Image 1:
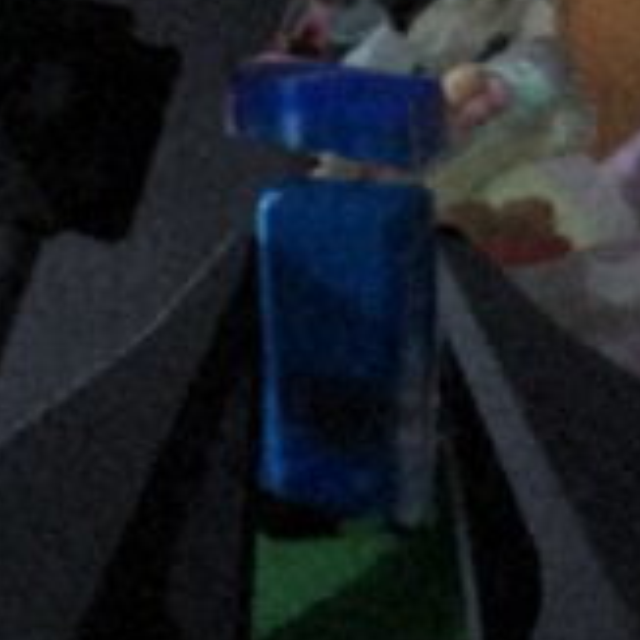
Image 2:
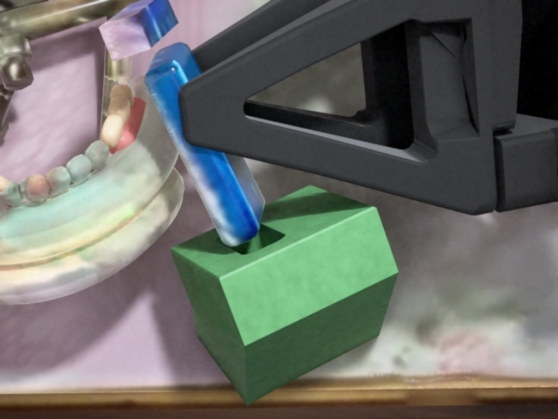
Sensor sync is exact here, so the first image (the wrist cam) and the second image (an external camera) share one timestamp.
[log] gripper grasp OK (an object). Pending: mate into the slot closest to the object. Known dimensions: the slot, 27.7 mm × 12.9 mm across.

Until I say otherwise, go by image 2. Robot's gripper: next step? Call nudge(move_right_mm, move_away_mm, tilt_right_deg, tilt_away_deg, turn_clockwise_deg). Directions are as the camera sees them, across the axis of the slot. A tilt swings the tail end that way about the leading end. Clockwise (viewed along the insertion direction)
nudge(0.0, -0.2, 2, 1, -27)
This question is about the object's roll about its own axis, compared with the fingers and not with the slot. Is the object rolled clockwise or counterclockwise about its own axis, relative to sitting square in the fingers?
clockwise
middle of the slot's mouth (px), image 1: (346, 507)
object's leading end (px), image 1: (347, 498)
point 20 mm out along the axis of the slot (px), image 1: (351, 411)
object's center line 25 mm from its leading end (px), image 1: (352, 369)
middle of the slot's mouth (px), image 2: (249, 237)
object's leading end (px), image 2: (246, 229)
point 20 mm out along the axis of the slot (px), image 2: (223, 168)
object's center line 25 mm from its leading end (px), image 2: (212, 144)
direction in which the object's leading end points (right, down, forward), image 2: [0.35, 0.89, 0.28]
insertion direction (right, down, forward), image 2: [0.33, 0.91, 0.26]
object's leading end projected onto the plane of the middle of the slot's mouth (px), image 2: (249, 237)
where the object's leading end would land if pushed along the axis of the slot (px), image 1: (347, 507)
